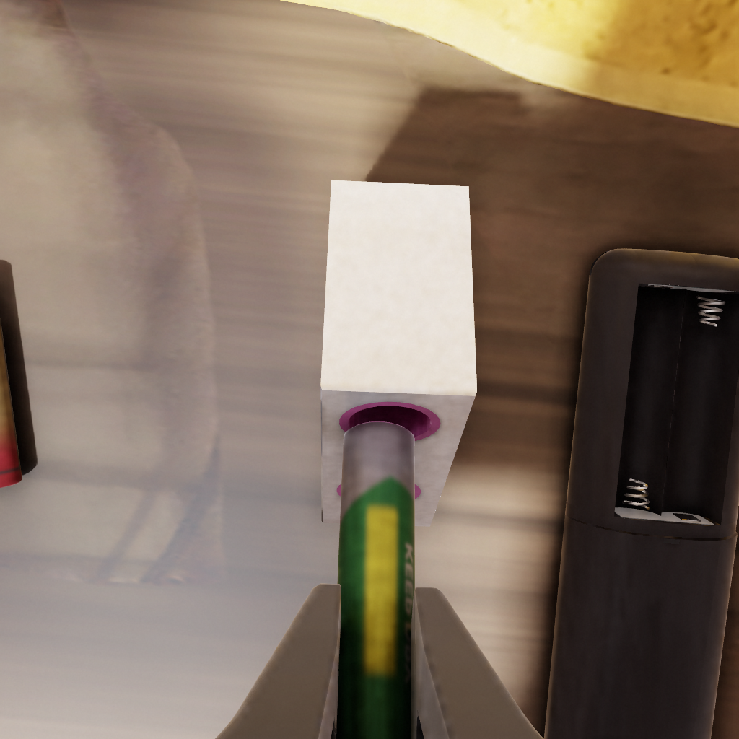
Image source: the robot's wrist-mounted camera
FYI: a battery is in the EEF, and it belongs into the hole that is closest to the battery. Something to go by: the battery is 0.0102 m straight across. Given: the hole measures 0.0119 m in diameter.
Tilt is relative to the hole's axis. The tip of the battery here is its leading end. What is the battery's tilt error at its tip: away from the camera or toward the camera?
The tip is off by 2° away from the camera.
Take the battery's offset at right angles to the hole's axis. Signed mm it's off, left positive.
1.5 mm
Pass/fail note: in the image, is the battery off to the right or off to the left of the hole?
Off to the left
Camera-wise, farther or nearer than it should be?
Farther
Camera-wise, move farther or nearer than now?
Nearer
